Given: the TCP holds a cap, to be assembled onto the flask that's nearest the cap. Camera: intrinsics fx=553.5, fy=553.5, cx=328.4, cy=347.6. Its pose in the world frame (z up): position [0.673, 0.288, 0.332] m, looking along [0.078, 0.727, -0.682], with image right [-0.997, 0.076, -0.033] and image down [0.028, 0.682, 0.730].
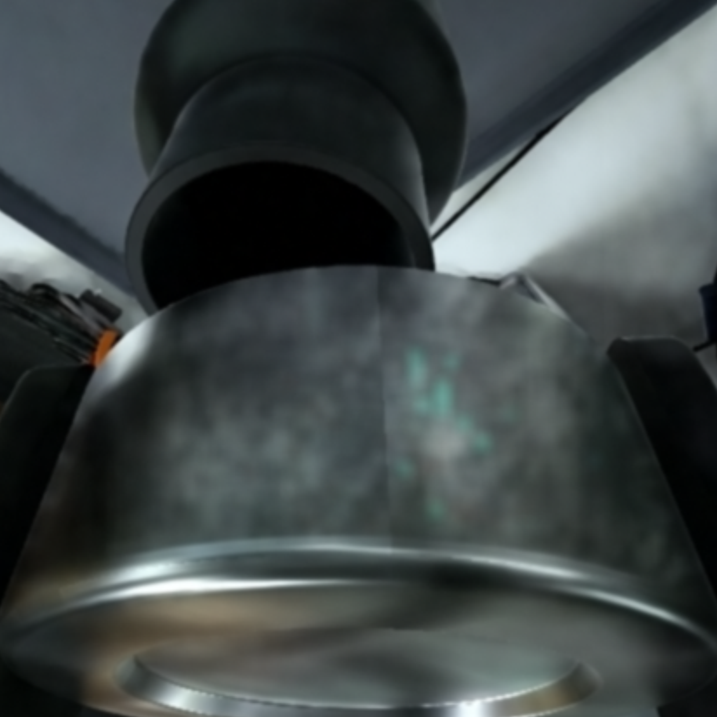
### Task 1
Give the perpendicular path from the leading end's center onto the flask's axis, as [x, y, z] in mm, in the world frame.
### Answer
[11.7, 3.7, 0.0]
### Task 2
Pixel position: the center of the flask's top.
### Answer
[280, 287]
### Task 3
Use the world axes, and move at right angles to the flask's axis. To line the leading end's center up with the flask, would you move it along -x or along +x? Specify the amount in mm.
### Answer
+x, 11.7 mm
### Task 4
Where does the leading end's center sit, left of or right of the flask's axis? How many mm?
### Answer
Right, 11.0 mm
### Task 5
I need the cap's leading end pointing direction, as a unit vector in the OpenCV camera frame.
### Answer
[0.02, -0.75, 0.66]
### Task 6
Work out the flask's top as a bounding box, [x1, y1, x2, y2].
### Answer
[124, 140, 435, 384]
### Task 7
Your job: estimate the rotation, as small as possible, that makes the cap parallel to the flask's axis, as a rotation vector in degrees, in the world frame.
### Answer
[1, 1, 0]
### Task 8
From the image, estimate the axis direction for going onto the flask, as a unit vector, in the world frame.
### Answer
[0.00, 0.00, -1.00]
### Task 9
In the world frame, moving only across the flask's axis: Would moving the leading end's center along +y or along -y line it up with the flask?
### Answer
+y
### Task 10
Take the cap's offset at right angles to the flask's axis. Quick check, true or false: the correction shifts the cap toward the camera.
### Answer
False
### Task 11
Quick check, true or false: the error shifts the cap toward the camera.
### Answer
True
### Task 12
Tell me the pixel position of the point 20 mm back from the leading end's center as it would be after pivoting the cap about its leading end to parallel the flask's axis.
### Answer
[350, 658]
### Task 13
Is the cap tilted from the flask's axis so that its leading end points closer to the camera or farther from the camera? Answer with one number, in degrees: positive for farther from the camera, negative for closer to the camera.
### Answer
-1
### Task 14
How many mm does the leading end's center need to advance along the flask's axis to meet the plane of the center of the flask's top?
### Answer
34.4 mm
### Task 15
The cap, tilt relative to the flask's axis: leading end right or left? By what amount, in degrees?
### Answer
Left, 1°
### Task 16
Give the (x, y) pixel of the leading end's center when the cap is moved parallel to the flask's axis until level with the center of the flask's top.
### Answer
[352, 266]
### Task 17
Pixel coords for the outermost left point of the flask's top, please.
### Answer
[125, 275]
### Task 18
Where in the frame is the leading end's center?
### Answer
[351, 459]
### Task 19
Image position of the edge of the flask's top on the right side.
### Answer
[433, 299]
